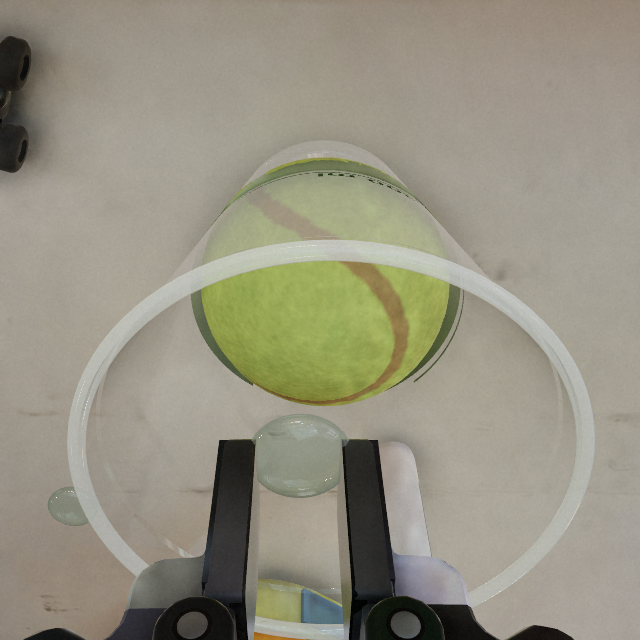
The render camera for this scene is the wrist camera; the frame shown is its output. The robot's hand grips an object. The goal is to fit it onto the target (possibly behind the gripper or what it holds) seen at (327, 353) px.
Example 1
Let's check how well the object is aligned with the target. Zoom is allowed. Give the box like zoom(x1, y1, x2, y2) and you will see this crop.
zoom(200, 270, 470, 540)
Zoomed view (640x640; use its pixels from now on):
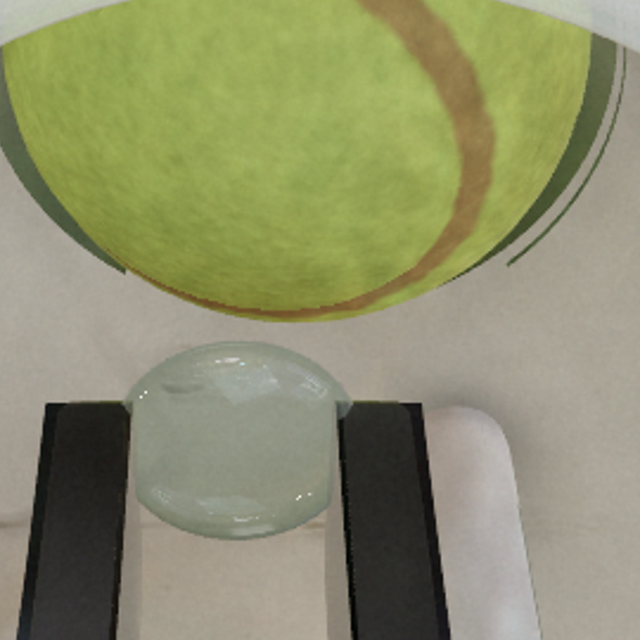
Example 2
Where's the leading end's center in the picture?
(237, 417)
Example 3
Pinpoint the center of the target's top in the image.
(301, 196)
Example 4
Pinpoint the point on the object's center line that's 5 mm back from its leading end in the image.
(237, 459)
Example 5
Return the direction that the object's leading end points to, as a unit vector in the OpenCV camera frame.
[-0.02, -0.56, 0.83]
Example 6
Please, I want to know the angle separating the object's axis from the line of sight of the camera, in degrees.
43
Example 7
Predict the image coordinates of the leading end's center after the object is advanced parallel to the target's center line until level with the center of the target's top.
(240, 241)
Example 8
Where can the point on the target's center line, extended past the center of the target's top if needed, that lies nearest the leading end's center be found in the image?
(308, 370)
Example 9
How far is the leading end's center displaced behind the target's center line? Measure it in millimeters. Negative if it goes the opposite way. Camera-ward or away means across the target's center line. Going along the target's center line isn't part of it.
5.2
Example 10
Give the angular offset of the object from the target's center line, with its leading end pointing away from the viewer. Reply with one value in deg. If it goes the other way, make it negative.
-2
